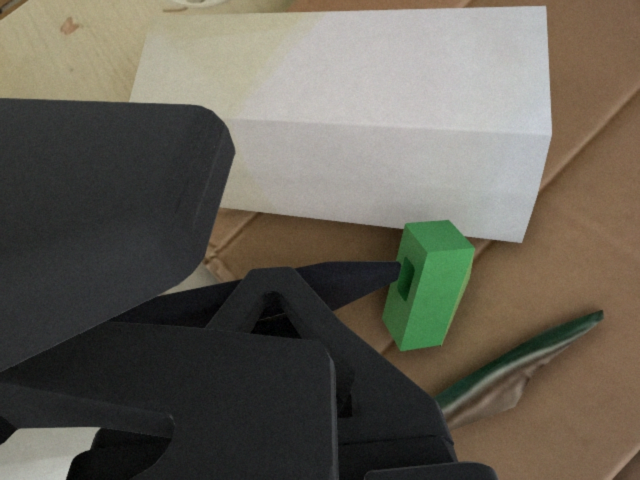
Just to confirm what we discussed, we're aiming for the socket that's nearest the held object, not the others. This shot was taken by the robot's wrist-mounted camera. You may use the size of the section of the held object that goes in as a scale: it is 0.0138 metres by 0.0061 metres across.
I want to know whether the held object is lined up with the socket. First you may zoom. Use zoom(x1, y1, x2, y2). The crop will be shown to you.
zoom(300, 180, 440, 320)
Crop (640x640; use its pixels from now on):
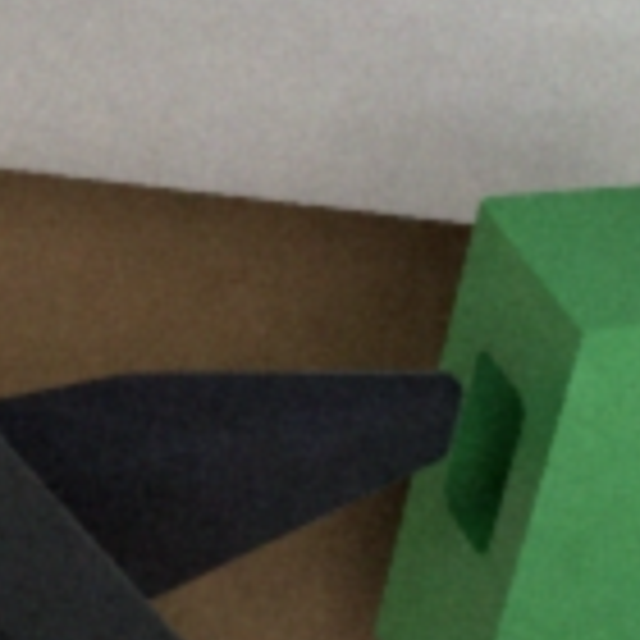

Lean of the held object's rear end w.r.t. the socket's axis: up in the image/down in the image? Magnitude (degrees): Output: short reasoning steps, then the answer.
Leading end at x=455, y=412
20 mm back along its center line: x=217, y=470
If it were straight, that would be at x=216, y=437
The difference has a component of 32.8 px down in the image
At about 13.22 px/mm, that's 32.8 / 13.22 = 2.5 mm
Its rear end leans asin(2.5 / 20) = 7° that way, so its leading end points up in the image
=> 7° down

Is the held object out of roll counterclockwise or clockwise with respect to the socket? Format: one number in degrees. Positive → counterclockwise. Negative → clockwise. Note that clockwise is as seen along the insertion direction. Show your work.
Across its leading end, its midline runs from x=445, y=396 to x=464, y=427
Matched to the socket, that would run from x=445, y=399 to x=465, y=425
So it's rolled about 9° clockwise
=> -9

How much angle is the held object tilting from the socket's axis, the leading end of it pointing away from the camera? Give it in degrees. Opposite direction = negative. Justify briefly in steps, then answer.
If it were straight, the held object would be seen about 64° from end-on
It's seen about 67° from end-on
Its rear end leans 67 - 64 = 3° away from the camera, so its leading end points towards the camera
=> -3
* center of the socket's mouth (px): x=482, y=454
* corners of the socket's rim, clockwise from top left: x=481, y=342, x=527, y=406, x=484, y=565, x=441, y=498
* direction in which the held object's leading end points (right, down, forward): [0.95, -0.21, 0.25]
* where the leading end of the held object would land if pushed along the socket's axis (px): x=486, y=408
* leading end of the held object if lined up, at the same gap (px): x=451, y=457
